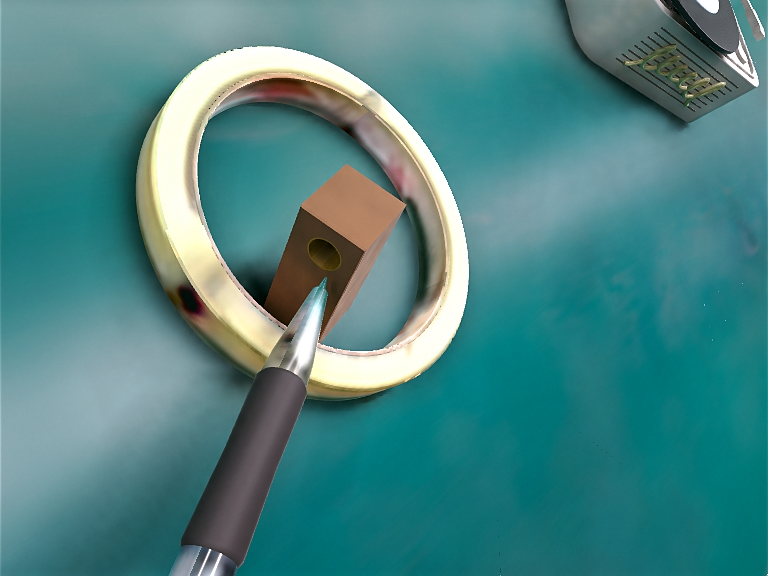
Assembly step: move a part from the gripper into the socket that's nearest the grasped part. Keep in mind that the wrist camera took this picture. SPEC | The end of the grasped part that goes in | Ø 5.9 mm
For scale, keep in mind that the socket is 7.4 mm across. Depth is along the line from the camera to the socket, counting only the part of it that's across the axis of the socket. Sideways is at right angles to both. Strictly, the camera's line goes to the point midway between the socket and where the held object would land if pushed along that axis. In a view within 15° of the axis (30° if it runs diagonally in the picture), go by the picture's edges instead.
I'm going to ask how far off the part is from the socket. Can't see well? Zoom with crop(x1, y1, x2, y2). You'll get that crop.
crop(240, 210, 420, 390)
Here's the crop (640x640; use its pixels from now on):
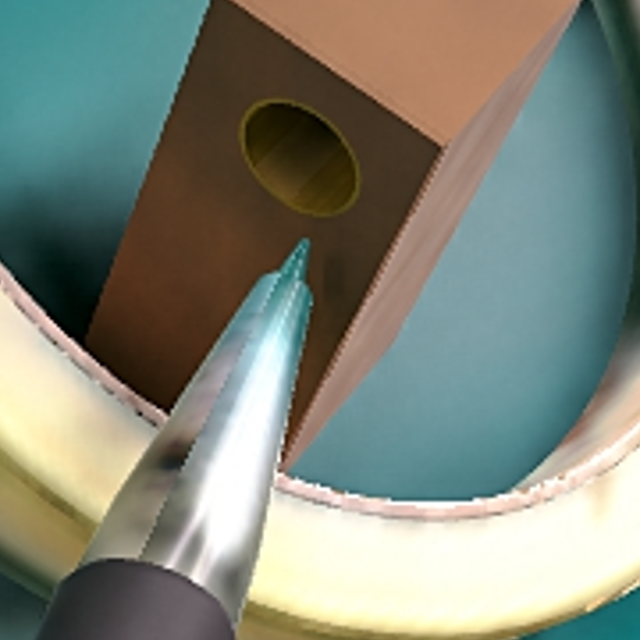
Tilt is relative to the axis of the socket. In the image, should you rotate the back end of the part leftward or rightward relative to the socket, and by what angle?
Leftward, 14.7°
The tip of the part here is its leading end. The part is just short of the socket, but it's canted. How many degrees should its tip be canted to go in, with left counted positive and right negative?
-14.7°
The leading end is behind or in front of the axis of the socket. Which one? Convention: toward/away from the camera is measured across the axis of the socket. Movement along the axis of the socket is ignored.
behind
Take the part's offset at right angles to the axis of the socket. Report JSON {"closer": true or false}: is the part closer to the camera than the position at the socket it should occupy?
{"closer": false}
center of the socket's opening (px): [299, 158]
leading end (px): [305, 242]
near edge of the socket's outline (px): [329, 125]
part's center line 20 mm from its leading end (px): [191, 515]
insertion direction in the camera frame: [0.46, -0.58, 0.67]
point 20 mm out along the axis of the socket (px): [95, 371]
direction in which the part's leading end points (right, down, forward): [0.23, -0.71, 0.67]
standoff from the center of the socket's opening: 3 mm
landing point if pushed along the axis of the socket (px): [331, 214]
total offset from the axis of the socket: 4 mm
